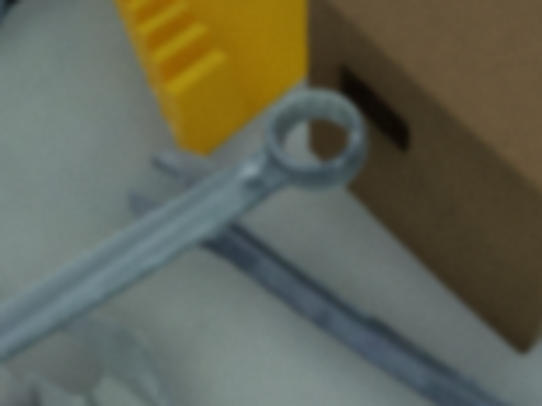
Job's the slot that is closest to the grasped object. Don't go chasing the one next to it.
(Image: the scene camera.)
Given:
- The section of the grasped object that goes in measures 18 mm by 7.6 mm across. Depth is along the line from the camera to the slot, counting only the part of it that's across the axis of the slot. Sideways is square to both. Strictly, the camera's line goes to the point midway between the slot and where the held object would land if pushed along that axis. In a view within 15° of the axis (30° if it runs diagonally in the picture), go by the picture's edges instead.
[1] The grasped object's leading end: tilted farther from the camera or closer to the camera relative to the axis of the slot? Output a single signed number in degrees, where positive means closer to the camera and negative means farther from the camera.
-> 8
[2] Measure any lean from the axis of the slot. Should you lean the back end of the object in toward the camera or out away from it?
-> toward
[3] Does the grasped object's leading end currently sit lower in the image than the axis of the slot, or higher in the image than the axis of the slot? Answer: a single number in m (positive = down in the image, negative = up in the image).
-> -0.0005
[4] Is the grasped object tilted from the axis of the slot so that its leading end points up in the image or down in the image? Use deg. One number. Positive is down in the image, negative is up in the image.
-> -1
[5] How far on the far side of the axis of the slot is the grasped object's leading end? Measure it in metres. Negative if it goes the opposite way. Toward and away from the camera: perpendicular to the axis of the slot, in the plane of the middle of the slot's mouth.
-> 0.0005
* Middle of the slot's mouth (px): (373, 107)
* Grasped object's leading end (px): (357, 114)
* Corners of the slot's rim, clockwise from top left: (340, 59), (410, 126), (407, 156), (339, 90)
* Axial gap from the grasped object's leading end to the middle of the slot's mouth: 0.0031 m
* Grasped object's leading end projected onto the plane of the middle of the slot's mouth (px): (370, 106)
